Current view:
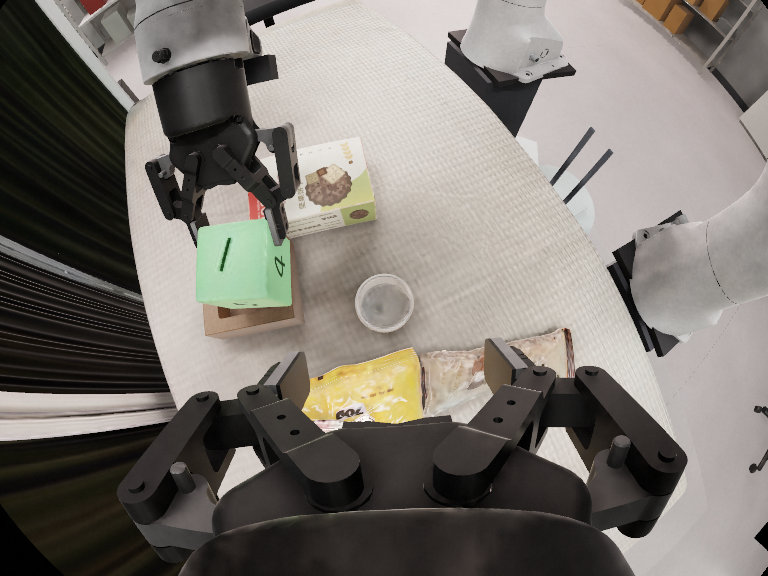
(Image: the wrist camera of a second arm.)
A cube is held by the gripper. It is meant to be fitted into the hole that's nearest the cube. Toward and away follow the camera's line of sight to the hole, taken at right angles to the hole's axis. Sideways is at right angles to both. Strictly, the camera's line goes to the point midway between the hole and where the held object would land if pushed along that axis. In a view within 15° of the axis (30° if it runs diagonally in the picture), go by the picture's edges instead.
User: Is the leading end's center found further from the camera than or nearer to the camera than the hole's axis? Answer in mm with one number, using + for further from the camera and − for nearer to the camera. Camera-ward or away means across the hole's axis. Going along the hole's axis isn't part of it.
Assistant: -25

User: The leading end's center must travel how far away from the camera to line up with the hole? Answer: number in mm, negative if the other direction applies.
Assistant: 25

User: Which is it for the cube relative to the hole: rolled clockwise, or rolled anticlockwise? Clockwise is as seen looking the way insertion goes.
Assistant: clockwise

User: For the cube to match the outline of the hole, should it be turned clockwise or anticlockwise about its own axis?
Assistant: anticlockwise

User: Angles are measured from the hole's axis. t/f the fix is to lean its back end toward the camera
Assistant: false

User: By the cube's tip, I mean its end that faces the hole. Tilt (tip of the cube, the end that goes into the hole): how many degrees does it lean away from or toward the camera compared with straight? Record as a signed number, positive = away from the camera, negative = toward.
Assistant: 3°

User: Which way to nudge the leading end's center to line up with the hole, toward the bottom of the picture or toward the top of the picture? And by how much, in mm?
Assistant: 18 mm down

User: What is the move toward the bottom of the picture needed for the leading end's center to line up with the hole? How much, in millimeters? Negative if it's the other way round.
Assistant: 18

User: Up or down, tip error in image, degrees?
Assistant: Up 5°

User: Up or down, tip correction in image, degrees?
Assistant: Down 5°
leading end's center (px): (259, 274)
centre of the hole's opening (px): (242, 283)
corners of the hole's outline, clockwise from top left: (214, 262), (268, 247), (275, 307), (217, 319)
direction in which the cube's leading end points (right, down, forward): [0.03, 0.14, 0.99]
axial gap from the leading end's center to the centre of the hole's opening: 23 mm
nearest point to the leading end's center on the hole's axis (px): (233, 278)
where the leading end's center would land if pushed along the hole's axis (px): (267, 280)
